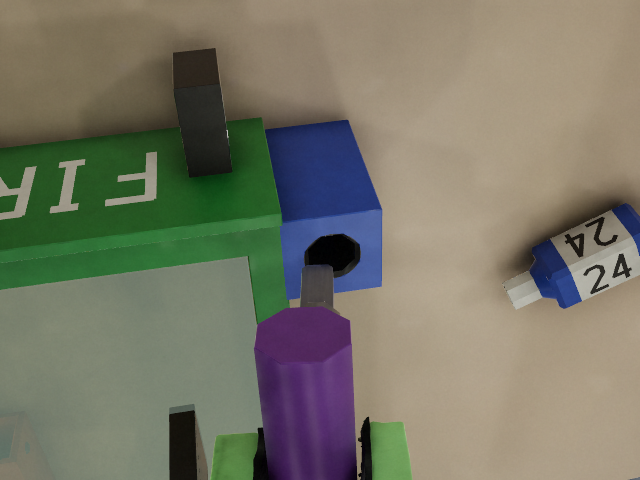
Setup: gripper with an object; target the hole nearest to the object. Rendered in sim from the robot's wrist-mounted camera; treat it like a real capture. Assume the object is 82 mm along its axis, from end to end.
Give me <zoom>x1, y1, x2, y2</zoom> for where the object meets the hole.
<zoom>220, 170, 410, 360</zoom>
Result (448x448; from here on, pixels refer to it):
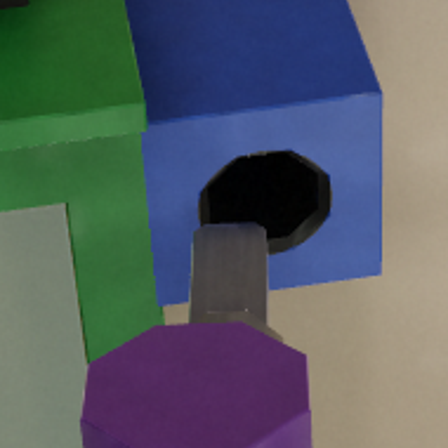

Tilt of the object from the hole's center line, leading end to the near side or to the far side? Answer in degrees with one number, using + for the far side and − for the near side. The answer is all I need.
11.5

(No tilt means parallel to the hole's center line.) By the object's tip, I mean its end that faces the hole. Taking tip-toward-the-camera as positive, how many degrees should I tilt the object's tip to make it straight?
11.5 degrees

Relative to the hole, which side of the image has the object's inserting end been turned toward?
Right

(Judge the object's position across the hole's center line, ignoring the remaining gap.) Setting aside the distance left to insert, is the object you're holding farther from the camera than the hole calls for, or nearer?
Nearer
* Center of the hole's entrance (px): (265, 204)
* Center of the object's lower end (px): (231, 245)
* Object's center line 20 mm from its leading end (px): (230, 347)
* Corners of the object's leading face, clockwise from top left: (198, 220), (261, 217), (264, 271), (202, 273)
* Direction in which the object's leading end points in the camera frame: [0.00, -0.48, 0.88]
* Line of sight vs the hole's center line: 40.7 degrees
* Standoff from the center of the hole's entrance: 9.4 mm
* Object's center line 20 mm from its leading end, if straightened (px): (261, 371)
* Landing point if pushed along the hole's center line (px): (218, 193)
